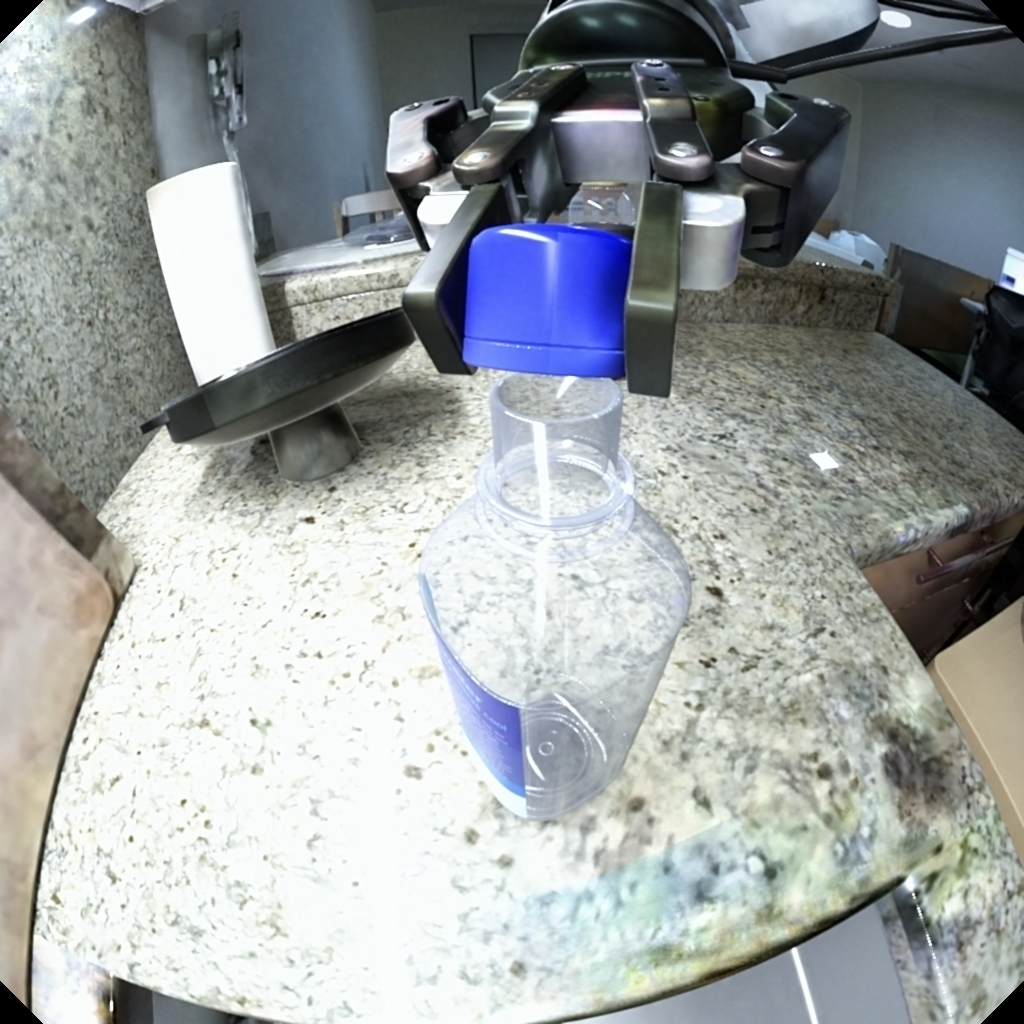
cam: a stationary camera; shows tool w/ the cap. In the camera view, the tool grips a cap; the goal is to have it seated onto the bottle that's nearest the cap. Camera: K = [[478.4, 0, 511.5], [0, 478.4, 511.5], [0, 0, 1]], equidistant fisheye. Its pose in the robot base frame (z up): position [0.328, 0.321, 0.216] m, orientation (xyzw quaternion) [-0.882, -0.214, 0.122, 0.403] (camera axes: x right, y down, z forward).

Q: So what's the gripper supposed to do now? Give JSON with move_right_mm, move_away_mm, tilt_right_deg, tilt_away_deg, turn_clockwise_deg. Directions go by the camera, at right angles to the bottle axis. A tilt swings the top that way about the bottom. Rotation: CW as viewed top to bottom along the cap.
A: {"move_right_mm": 1.2, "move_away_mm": 1.5, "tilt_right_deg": -4, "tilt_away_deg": -17, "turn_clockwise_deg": 0}
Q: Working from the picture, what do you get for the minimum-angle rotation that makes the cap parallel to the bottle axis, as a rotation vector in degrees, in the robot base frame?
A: [17, 3, 0]
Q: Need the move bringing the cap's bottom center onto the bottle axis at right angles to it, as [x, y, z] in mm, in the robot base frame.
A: [0.5, 1.8, 0.0]
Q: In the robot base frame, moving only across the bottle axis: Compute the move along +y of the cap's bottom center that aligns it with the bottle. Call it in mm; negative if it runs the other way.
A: 2
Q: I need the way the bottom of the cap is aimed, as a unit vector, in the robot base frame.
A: [0.05, -0.29, -0.96]
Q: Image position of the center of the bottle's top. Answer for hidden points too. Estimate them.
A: (556, 391)
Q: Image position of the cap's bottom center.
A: (549, 364)
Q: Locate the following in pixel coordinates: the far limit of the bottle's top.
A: (555, 365)
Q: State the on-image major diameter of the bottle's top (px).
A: 135 px
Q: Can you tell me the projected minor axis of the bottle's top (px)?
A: 59 px
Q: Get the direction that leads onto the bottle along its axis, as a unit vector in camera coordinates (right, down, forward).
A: [0.04, 0.76, 0.65]
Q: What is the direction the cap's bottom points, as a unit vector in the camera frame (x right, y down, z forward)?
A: [-0.05, 0.91, 0.41]
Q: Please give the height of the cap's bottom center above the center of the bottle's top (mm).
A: 6 mm
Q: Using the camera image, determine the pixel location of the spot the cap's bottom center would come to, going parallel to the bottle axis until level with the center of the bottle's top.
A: (549, 394)
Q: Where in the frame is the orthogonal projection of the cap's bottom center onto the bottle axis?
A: (556, 361)
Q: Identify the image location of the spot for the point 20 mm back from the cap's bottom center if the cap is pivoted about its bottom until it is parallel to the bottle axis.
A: (548, 255)
